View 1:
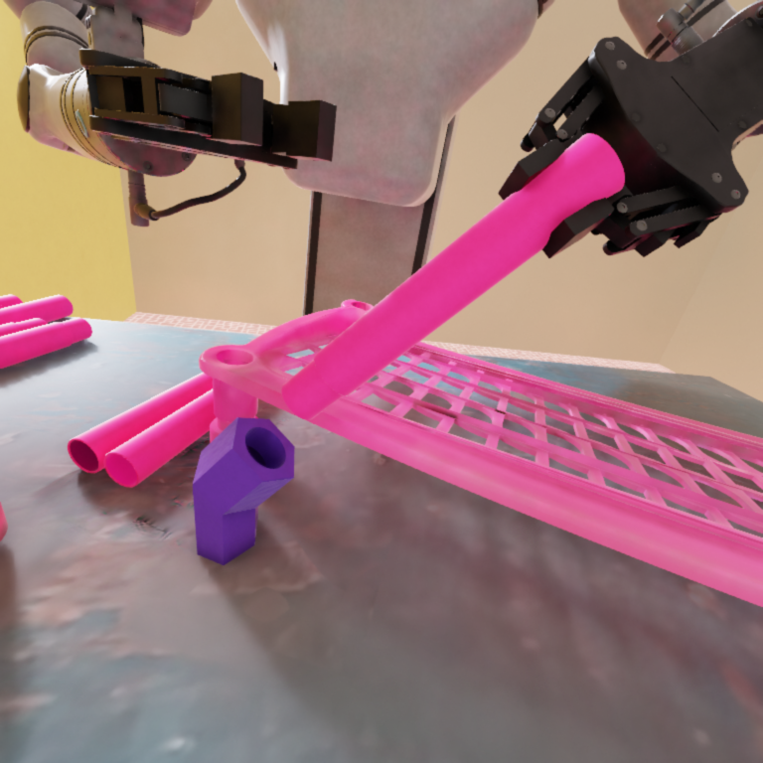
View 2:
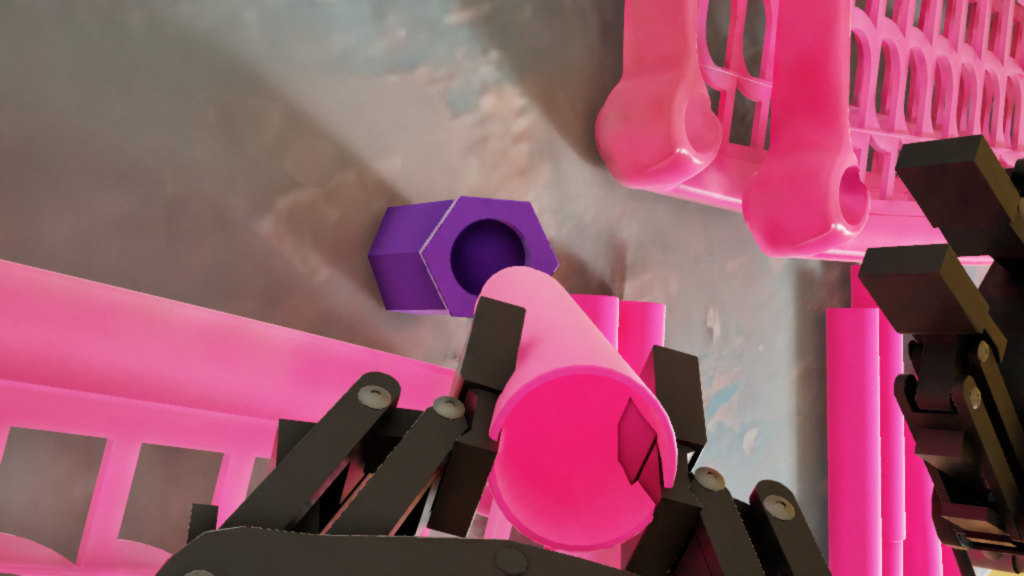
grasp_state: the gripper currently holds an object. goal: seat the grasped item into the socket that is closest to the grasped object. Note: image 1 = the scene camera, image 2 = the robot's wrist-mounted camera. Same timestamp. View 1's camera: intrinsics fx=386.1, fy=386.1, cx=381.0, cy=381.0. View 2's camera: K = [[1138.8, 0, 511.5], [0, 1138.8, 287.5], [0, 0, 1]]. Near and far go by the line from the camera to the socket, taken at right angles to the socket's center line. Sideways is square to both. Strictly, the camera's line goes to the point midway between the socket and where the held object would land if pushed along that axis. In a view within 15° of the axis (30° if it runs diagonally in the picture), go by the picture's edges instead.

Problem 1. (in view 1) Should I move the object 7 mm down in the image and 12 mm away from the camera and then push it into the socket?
Not yet. That move goes the wrong way. Swing the object's rear end 3 degrees up in the image and 4 degrees toward the camera, pivoting on its leading end. Move the object 7 mm down in the image and 12 mm toward the camera. Then slide it straight in.
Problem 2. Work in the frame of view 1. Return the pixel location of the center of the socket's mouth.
(266, 447)
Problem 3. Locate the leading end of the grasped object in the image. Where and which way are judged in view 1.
(297, 402)
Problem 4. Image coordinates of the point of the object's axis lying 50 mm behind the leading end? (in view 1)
(372, 343)
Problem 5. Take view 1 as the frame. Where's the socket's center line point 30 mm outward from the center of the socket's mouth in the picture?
(305, 413)
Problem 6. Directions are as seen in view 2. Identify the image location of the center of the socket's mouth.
(491, 259)
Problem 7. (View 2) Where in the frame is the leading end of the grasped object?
(518, 306)
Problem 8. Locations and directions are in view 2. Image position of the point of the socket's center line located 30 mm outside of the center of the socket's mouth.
(500, 261)
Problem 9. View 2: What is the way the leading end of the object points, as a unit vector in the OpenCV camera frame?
[-0.04, -0.11, 0.99]
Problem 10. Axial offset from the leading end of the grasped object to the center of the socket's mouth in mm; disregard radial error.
24 mm
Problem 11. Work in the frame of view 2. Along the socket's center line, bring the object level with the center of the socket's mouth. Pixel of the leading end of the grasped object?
(509, 301)
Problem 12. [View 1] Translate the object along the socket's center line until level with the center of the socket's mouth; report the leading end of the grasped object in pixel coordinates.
(268, 427)
